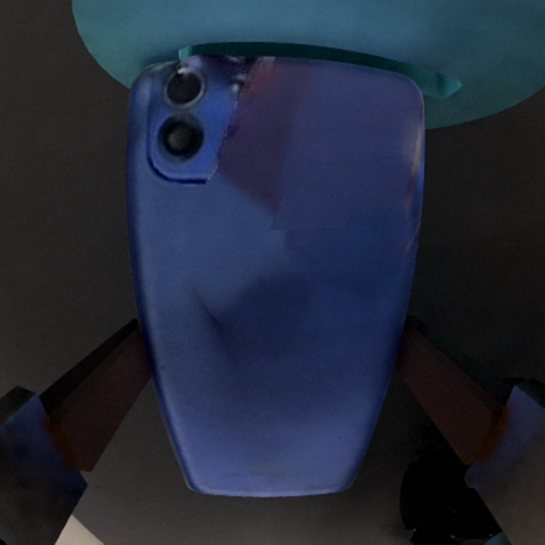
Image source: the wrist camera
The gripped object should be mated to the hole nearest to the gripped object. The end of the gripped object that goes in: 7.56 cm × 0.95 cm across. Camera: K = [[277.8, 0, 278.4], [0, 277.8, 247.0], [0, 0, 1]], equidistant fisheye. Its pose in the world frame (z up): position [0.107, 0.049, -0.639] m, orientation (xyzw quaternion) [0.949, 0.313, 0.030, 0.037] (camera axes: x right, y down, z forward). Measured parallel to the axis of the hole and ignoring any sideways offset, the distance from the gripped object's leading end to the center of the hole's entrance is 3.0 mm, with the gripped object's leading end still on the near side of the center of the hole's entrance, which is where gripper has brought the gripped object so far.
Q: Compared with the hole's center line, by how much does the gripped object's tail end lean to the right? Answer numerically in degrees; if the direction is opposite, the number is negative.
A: 0

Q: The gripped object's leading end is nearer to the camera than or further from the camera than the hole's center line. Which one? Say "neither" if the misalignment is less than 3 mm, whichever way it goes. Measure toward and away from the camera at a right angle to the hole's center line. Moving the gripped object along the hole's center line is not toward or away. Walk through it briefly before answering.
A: Leading end at (279, 58), hole at (331, 63)
Gap along the axis ≈ 3.0 mm
Pushed straight in, it lands at (280, 49)
Its miss has a component of 12.9 px nearer to the camera
Scale that way ≈ 2.04 px/mm
Offset = 12.9 / 2.04 = 6.3 mm
=> nearer

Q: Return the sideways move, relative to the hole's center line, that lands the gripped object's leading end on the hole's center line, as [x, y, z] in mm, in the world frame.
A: [11.4, 7.9, -4.6]

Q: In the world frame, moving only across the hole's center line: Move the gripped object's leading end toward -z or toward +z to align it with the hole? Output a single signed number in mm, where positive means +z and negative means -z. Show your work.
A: Move to the right ≈ 13.2 mm, along [0.82, 0.57, 0.12]
Move further from the camera ≈ 6.3 mm, along [0.10, 0.07, -0.99]
z: 13.2 × 0.12 + 6.3 × -0.99 = -4.7 mm
=> -4.7

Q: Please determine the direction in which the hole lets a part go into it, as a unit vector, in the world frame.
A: [-0.57, 0.82, 0.00]

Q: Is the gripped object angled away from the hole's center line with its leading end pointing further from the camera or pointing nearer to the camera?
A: nearer

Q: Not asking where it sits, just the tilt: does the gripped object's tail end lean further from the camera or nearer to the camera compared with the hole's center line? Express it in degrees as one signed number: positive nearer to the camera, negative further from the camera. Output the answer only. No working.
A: -8

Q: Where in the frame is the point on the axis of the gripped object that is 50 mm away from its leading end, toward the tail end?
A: (274, 258)

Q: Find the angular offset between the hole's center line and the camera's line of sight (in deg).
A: 57°

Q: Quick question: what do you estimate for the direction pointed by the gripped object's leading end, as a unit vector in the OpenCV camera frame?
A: [0.02, -0.98, -0.22]
